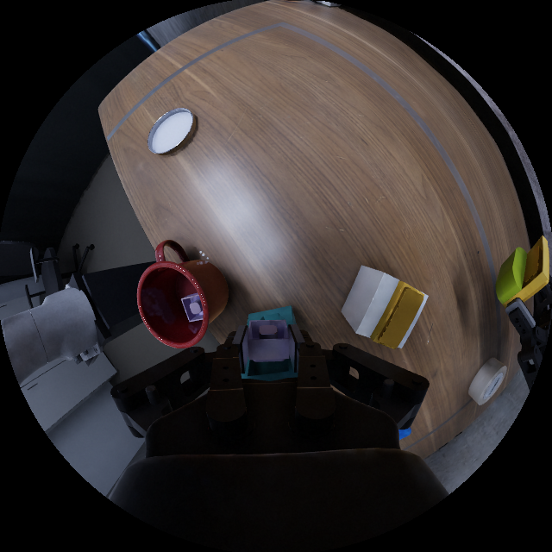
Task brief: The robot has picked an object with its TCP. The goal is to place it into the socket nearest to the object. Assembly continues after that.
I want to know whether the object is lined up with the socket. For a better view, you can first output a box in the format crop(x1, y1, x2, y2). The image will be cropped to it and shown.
crop(210, 310, 310, 410)
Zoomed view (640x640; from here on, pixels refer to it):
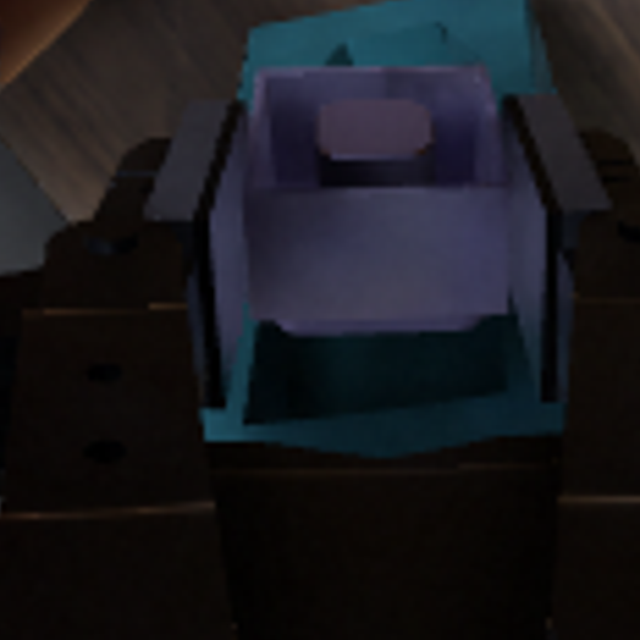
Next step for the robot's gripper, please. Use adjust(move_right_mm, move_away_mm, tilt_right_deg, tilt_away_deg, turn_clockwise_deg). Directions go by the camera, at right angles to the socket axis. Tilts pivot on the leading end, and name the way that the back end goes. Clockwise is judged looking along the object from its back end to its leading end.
adjust(-2.4, 0.3, -17, -6, 5)
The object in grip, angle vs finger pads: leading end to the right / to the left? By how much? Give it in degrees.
right, 0.1 deg
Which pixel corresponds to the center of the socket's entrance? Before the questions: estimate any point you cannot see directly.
(376, 311)
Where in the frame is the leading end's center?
(378, 272)
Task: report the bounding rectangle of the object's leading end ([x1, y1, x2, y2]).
[275, 214, 486, 336]
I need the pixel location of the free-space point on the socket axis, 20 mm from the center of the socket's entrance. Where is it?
(333, 215)
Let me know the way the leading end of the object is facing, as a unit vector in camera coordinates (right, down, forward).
[0.01, 0.97, 0.25]
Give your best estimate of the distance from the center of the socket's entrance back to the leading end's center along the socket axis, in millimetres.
7.3 mm
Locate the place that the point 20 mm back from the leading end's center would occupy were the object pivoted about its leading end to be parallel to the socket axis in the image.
(334, 170)
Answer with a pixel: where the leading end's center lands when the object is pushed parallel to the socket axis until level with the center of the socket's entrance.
(392, 305)
